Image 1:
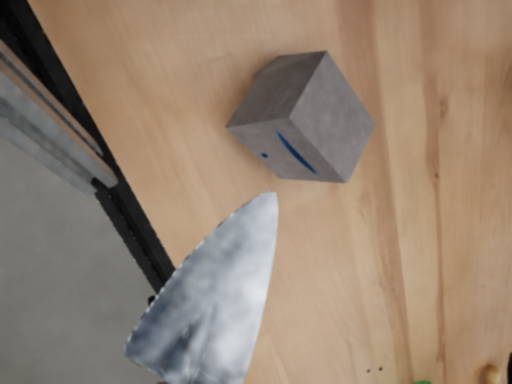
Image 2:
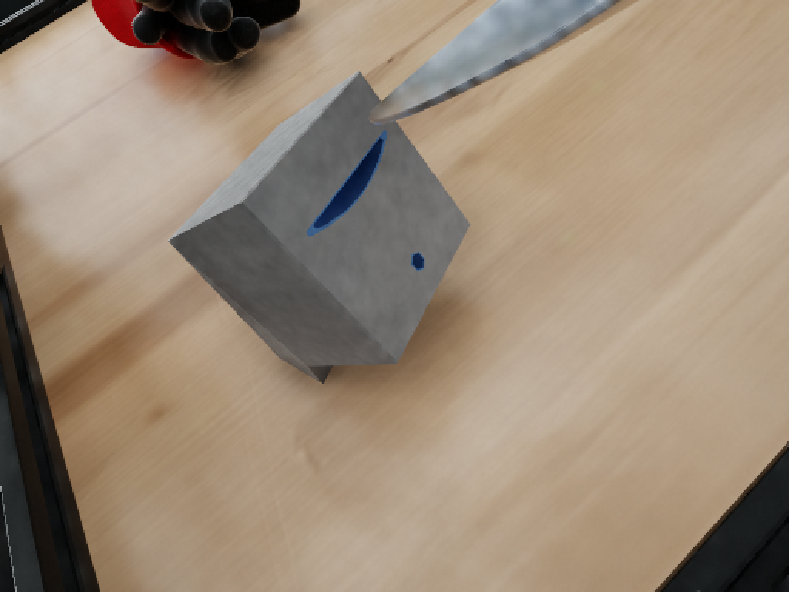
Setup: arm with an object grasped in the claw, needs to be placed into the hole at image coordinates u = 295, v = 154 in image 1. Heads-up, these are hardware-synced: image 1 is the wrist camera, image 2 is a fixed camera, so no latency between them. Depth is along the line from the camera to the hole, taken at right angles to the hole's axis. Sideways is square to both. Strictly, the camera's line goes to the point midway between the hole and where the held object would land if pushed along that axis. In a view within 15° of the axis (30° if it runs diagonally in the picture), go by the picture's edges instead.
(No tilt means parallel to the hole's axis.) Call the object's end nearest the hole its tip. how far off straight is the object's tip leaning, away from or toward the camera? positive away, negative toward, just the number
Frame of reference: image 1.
+2°

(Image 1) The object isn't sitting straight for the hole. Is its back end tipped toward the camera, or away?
Toward

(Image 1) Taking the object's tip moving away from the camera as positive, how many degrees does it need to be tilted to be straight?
-2°

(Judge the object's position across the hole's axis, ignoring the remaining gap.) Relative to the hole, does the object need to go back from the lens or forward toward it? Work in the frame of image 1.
Back from the lens, 19.4 mm.
